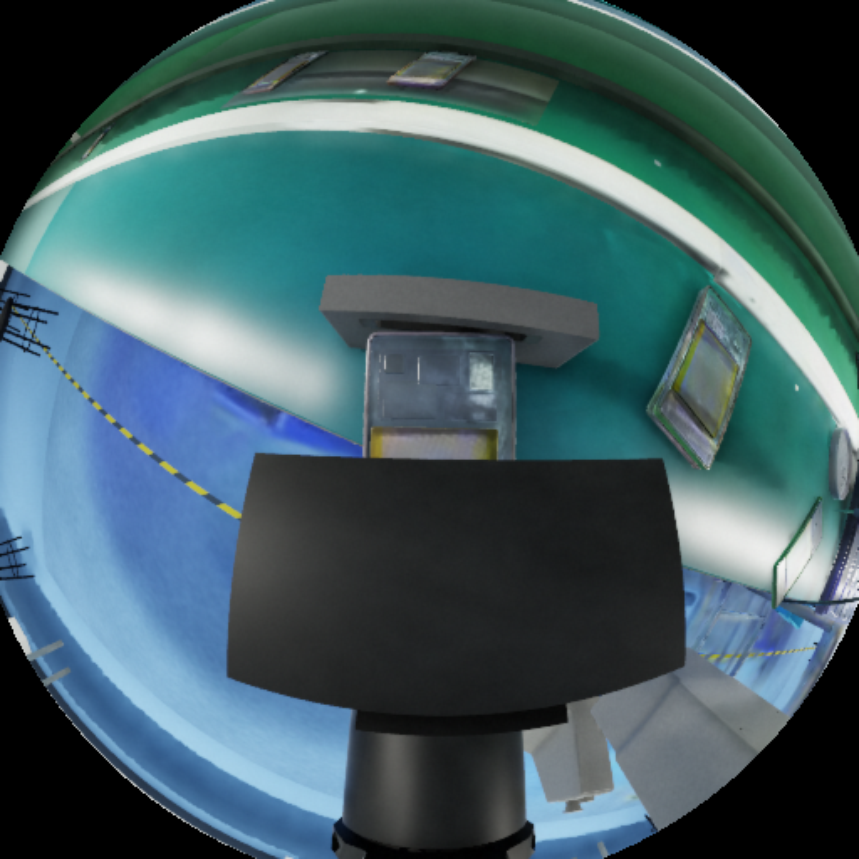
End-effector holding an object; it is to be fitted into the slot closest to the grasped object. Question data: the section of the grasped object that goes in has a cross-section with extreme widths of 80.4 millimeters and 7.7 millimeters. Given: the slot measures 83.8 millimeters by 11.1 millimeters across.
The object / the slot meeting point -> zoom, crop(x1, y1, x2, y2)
crop(300, 190, 630, 520)
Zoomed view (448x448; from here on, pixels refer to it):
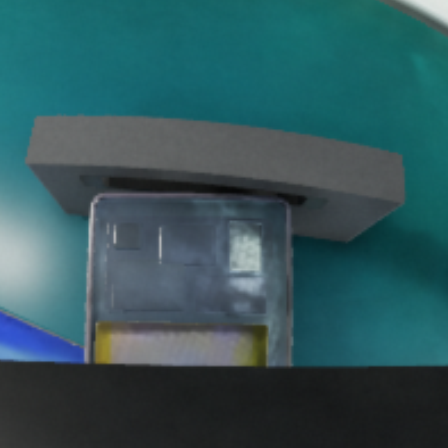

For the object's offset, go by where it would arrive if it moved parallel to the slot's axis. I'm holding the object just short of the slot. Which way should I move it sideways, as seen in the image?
Right.

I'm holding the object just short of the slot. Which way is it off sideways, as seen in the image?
Left.

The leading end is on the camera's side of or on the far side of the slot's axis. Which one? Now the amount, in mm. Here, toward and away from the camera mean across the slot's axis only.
Hard to tell from this view: probably between 7.0 mm to the camera's side and 4.0 mm to the far side. I'd look again from closer, or from another side.

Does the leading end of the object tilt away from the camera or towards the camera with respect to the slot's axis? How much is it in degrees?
towards, 1.9°

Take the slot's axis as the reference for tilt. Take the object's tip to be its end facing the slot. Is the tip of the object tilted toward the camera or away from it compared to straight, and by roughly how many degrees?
Toward the camera, 1.9°

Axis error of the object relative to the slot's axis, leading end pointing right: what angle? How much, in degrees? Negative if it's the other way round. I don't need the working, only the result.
-4.1

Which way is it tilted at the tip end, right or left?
left

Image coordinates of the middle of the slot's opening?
(204, 189)

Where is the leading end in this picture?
(191, 195)

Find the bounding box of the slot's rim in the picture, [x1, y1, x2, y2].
[100, 176, 308, 206]

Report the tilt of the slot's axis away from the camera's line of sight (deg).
68.2°

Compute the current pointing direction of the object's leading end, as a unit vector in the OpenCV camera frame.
[0.02, -1.00, 0.03]

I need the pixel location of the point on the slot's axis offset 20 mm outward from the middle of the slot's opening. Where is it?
(200, 236)

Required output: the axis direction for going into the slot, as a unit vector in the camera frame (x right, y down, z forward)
[0.10, -0.99, 0.06]

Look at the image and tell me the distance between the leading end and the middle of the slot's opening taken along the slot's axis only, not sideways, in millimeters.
2.9 mm

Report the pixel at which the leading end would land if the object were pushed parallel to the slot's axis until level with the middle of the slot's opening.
(192, 188)
